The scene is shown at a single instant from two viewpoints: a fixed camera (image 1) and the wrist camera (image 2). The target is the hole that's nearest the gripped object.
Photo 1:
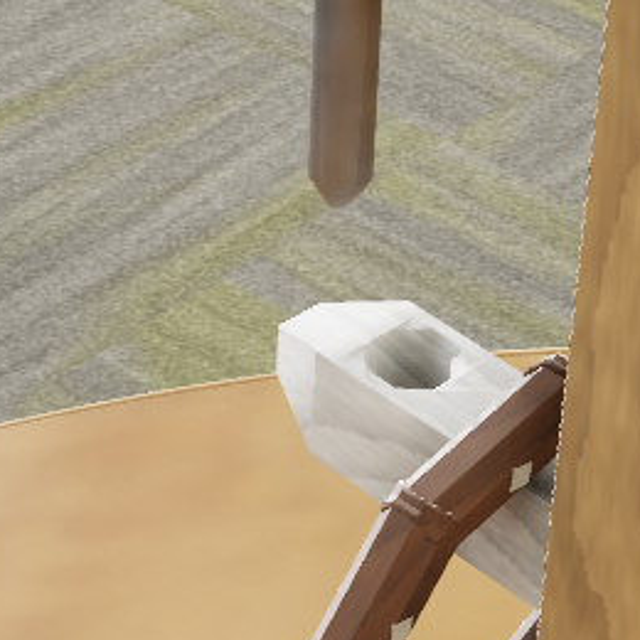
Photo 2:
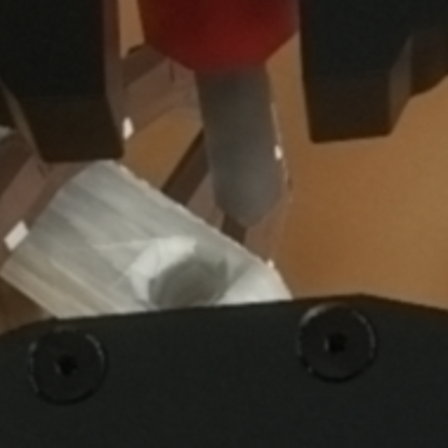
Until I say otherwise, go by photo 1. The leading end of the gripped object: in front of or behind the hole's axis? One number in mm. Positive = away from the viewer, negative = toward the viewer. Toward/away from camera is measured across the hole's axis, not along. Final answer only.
+3.7

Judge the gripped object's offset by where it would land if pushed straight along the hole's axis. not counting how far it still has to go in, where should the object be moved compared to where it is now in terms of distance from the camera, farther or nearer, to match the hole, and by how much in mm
nearer, 3.7 mm

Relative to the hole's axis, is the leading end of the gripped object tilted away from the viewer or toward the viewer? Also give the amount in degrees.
away, 4 degrees

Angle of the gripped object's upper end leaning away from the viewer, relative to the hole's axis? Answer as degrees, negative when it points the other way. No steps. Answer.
-4

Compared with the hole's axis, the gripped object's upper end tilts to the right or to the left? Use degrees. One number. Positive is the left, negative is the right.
0

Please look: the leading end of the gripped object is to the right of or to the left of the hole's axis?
left

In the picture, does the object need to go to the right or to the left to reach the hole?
It needs to go to the right.

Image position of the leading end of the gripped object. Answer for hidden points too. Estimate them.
(339, 202)

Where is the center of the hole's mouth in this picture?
(414, 358)

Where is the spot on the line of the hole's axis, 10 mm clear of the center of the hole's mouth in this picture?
(420, 274)

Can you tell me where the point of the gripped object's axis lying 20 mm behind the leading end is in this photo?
(347, 25)

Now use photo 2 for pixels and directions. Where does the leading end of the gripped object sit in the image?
(250, 217)

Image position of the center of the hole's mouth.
(180, 277)

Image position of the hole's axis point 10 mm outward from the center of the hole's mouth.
(168, 221)

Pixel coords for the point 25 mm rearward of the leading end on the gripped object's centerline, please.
(225, 31)

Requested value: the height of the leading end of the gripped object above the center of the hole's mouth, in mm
15.0 mm

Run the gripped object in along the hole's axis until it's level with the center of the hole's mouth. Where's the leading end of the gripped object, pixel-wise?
(263, 301)

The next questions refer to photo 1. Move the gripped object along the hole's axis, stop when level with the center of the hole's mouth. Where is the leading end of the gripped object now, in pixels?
(333, 330)
